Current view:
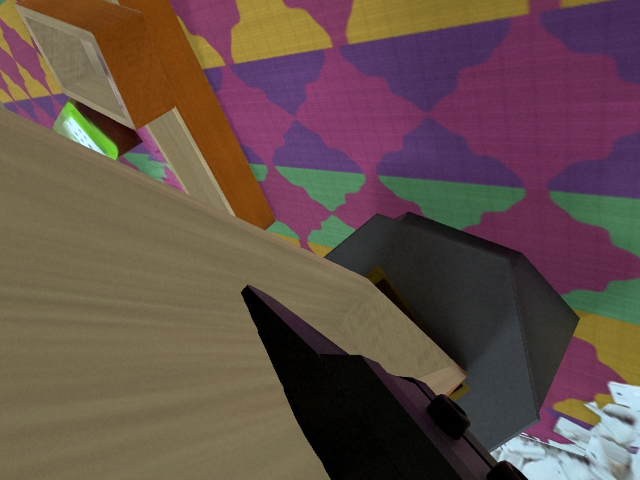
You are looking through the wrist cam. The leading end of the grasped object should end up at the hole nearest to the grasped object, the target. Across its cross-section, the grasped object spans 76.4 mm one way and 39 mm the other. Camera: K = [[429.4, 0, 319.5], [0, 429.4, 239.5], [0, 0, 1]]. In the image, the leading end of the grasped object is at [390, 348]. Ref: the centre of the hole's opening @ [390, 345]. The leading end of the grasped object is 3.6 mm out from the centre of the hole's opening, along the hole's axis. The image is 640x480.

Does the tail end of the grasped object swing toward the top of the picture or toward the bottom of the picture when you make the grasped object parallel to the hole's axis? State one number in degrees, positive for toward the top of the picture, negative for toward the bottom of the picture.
1.5
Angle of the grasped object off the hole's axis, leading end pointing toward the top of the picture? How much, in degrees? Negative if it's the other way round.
1.5
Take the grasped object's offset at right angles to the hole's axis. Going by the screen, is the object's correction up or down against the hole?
The correction is up on the screen.
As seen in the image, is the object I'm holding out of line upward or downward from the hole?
downward
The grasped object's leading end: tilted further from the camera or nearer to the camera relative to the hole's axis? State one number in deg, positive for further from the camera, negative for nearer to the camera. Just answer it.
2.4
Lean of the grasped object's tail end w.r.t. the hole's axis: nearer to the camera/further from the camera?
Nearer
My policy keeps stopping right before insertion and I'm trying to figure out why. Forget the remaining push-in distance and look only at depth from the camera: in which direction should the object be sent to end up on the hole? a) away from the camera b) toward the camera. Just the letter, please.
a
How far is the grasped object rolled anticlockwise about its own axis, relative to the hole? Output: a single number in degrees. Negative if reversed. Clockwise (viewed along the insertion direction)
10.3
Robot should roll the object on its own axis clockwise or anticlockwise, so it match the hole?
clockwise
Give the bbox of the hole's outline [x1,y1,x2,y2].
[328, 271, 463, 428]
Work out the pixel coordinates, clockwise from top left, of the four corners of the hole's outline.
[328, 311], [379, 271], [463, 386], [402, 428]
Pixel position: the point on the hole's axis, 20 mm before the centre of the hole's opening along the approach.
[379, 344]
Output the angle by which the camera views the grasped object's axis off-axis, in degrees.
13.9°
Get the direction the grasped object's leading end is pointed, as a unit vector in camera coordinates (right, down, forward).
[0.39, 0.22, 0.89]
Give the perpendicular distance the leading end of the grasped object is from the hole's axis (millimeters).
2.2 mm
